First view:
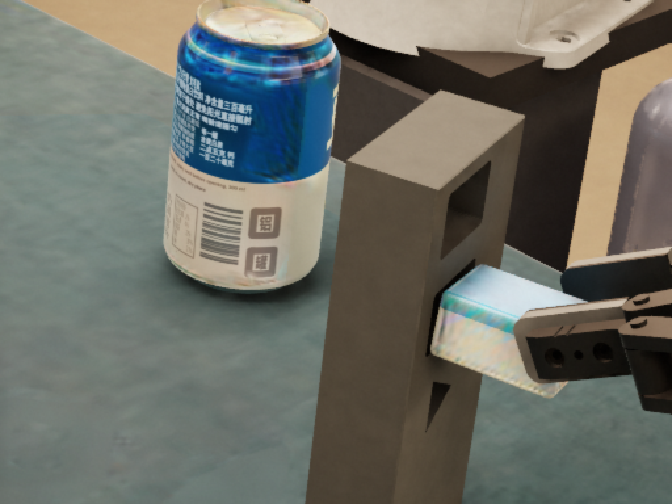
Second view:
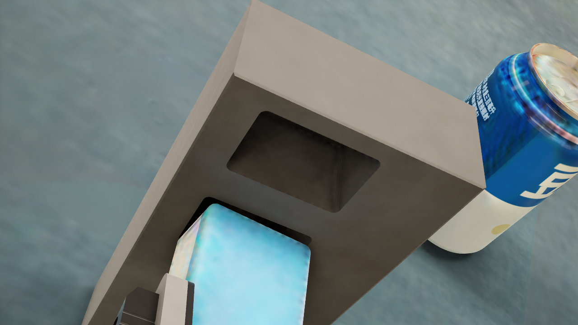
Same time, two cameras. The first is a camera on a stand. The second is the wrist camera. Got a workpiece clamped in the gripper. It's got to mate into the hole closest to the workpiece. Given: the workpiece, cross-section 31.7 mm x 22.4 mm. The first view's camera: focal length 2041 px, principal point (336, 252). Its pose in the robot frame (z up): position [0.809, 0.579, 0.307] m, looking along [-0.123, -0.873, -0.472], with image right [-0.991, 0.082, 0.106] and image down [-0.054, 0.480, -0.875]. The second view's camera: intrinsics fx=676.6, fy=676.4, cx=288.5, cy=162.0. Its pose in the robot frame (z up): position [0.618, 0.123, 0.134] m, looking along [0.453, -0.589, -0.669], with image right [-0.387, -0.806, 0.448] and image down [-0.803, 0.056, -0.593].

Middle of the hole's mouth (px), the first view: (451, 307)
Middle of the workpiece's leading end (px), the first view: (453, 307)
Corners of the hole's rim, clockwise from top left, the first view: (434, 295), (476, 256), (466, 317), (424, 359)
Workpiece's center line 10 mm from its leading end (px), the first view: (482, 317)
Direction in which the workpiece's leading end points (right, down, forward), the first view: [-0.88, -0.32, 0.35]
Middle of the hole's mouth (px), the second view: (244, 239)
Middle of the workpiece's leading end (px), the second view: (244, 241)
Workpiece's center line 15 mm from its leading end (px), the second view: (235, 287)
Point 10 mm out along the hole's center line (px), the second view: (238, 268)
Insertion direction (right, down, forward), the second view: [0.10, -0.71, 0.70]
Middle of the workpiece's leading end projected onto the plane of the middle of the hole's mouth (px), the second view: (245, 239)
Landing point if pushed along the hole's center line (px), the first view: (451, 306)
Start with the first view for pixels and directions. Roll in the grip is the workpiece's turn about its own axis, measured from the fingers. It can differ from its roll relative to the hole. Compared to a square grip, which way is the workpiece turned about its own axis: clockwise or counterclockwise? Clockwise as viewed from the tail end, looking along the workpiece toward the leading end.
Clockwise
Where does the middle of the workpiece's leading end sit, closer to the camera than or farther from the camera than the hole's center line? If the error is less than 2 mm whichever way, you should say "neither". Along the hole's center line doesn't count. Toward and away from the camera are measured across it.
neither
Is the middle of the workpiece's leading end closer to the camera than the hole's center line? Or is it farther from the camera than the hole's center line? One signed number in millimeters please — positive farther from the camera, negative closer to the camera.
0.0
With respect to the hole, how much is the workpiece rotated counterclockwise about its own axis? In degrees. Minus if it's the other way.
-5
